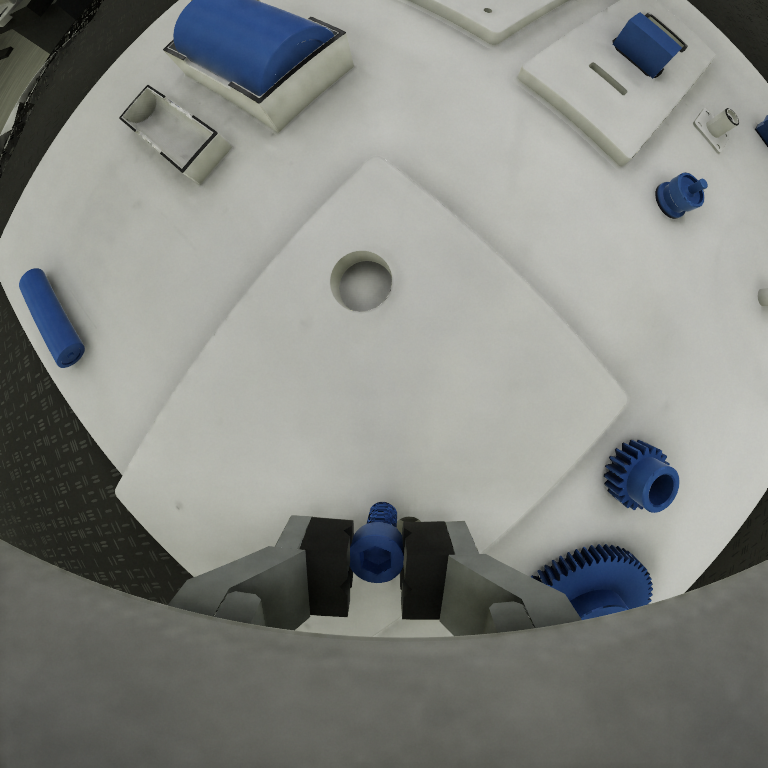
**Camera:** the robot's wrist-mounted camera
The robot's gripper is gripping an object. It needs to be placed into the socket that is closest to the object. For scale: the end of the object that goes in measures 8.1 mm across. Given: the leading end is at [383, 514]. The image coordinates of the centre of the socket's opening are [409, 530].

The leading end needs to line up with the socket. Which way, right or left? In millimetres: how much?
Right, 8 mm
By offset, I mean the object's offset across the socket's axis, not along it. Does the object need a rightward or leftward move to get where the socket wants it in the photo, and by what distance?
Rightward, 8 mm
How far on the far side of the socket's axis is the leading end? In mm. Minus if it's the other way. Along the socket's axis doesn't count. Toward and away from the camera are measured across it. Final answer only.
-6
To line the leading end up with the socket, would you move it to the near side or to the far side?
Far side
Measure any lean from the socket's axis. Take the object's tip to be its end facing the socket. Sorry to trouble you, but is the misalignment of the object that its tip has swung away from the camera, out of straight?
Yes
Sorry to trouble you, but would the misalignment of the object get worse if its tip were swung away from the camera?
Yes
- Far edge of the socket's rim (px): [407, 543]
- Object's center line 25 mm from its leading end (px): [376, 554]
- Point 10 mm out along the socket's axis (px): [408, 547]
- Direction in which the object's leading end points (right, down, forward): [0.06, -0.04, 1.00]
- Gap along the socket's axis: 1 mm
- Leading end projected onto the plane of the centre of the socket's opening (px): [383, 511]
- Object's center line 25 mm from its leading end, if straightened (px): [375, 560]
